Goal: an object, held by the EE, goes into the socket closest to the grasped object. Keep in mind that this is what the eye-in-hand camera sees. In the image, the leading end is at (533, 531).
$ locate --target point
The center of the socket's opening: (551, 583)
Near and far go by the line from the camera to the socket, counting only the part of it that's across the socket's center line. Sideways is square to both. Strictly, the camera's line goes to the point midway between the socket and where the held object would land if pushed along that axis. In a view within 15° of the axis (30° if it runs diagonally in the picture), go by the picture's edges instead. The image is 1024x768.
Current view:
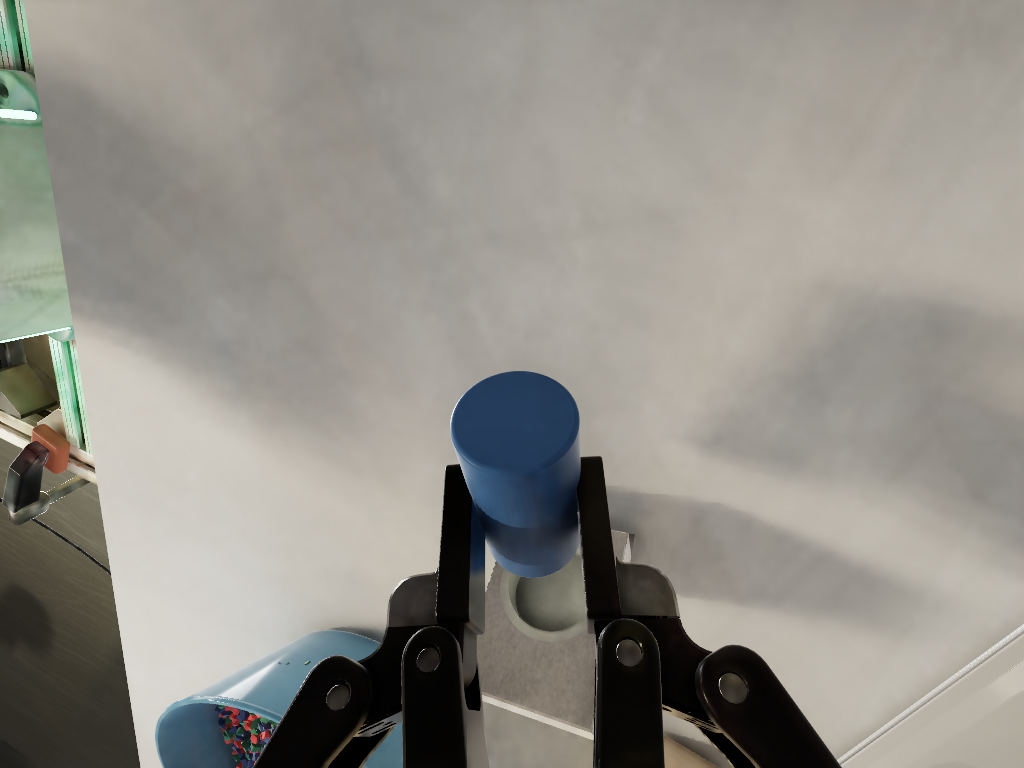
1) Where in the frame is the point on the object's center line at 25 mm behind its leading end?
(526, 490)
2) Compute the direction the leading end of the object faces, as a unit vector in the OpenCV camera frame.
[0.11, 0.65, 0.75]
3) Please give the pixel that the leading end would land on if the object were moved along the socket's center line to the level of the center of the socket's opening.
(547, 562)
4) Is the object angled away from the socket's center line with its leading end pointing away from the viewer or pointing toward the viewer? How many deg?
2 deg away
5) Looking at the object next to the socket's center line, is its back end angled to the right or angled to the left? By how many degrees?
6 deg right
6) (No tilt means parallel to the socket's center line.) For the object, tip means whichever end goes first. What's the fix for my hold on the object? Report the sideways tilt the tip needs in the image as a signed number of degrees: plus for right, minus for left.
6°
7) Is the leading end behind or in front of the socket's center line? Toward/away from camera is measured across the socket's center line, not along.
Behind
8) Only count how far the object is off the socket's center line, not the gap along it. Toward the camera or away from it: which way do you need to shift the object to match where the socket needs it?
Toward
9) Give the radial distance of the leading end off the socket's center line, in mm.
7
